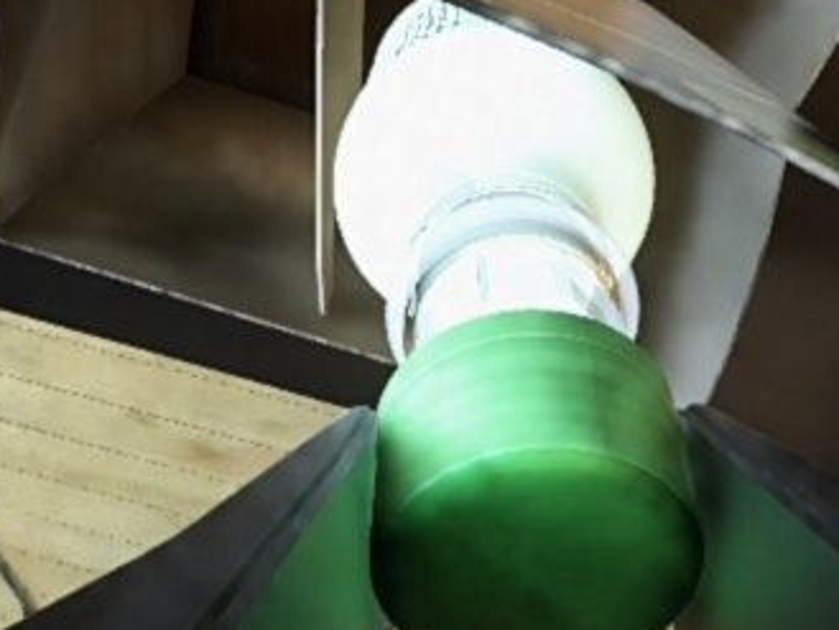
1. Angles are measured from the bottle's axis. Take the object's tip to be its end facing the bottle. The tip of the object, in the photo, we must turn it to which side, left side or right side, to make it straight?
left
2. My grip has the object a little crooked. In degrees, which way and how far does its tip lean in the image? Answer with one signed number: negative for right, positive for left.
-2°
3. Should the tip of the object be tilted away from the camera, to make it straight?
Yes
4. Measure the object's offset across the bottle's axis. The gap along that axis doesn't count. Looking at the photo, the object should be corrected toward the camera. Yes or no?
Yes
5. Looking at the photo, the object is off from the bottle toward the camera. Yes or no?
No
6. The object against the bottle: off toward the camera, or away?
away
